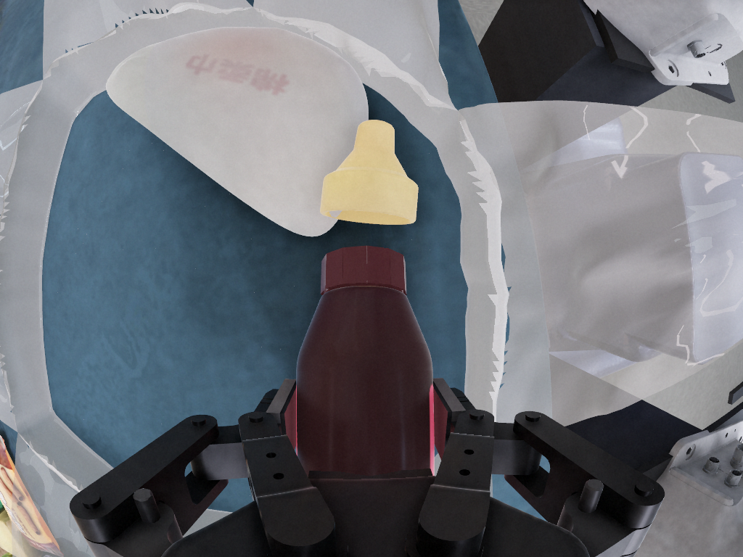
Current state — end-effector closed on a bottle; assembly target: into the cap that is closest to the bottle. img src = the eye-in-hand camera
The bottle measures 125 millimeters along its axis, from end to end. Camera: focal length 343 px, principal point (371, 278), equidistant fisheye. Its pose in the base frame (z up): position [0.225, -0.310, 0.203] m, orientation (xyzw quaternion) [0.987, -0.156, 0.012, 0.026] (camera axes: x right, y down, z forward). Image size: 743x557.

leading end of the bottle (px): (363, 261)
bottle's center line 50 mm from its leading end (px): (364, 376)
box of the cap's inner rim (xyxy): [325, 210, 410, 224]
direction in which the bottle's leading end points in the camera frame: [-0.01, -0.96, 0.29]
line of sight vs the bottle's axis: 70°
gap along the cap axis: 19.7 mm
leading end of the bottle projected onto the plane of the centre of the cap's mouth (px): (367, 217)
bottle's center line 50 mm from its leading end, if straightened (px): (354, 370)
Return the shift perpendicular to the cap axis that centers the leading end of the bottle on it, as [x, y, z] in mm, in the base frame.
[-0.1, 0.0, -0.6]
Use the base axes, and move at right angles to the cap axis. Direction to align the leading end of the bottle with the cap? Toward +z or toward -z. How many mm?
Can't tell exactly from this view: somewhere between 4.0 mm -z and 10.0 mm +z. A closer look or another angle would help.
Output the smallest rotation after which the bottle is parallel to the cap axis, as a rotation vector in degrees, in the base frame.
[18, -8, -5]
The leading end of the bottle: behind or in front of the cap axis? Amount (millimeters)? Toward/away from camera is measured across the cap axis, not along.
Unclear from this view: probably between 7.0 mm in front and 7.0 mm behind. A closer look or another angle would help.
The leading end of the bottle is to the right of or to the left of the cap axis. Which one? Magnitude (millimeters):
right, 0.1 mm
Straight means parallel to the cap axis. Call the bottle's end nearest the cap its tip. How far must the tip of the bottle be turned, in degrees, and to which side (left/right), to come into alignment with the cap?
5 degrees, right
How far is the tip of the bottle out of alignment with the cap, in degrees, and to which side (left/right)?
5 degrees, left
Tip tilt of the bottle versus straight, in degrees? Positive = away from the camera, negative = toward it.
+20°
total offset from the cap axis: 0.6 mm
